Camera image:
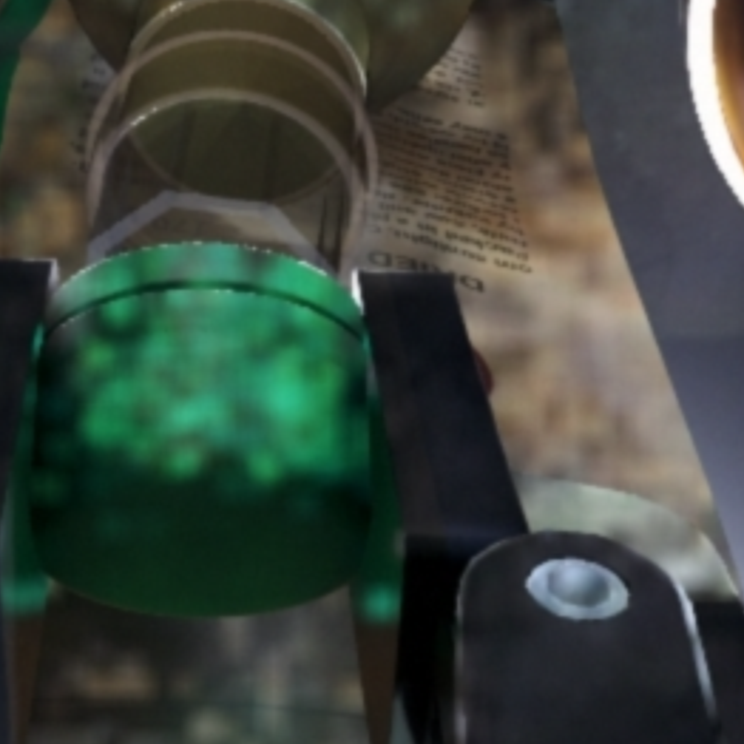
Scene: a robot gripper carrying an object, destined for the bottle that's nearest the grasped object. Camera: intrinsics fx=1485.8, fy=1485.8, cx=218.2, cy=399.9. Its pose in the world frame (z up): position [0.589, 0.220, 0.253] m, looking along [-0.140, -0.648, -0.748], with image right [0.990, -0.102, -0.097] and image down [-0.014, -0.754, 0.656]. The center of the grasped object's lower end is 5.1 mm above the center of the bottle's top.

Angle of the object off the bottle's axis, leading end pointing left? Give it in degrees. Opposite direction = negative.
7

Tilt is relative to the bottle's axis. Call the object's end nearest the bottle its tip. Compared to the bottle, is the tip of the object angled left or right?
Left.

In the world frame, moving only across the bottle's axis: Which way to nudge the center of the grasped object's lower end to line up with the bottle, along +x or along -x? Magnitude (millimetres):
0 mm

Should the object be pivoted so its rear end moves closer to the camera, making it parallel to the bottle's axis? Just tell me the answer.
Yes

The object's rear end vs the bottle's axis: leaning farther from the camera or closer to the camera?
Farther

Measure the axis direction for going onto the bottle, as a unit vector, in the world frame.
[0.00, 0.00, -1.00]
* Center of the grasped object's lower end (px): [204, 342]
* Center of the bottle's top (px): [209, 301]
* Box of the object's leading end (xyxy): [38, 241, 369, 425]
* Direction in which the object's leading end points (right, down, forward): [0.01, -0.85, 0.52]
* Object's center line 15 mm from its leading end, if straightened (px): [181, 480]
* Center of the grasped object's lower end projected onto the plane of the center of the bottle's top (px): [210, 301]
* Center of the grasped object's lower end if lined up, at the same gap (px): [202, 341]
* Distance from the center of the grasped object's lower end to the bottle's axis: 0 mm
